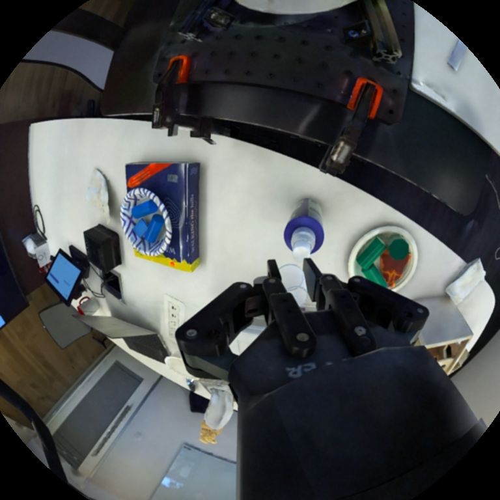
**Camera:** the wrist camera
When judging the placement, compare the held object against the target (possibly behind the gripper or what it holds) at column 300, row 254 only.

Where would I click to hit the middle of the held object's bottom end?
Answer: (289, 277)
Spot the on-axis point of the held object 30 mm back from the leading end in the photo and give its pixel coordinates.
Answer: (295, 296)
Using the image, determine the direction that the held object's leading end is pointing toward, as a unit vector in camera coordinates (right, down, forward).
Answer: [0.03, -0.33, 0.94]
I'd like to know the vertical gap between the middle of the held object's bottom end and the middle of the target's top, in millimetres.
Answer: 36.2 mm
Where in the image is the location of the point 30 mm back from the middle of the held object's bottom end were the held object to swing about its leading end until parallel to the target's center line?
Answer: (283, 299)
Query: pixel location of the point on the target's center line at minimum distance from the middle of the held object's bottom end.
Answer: (297, 273)
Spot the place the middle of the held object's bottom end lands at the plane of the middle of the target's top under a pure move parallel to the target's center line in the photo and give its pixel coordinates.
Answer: (293, 258)
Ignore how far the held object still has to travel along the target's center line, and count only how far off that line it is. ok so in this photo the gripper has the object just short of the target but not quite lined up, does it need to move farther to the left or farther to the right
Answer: farther to the right
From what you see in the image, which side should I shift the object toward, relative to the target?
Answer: The right
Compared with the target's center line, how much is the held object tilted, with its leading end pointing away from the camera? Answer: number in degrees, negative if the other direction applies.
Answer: 7.3
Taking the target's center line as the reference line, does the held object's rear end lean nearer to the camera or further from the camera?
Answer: nearer
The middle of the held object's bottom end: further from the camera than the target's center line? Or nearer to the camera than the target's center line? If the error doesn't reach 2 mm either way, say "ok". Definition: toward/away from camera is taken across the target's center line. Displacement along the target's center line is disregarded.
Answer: further
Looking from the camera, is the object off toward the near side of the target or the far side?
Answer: Far side
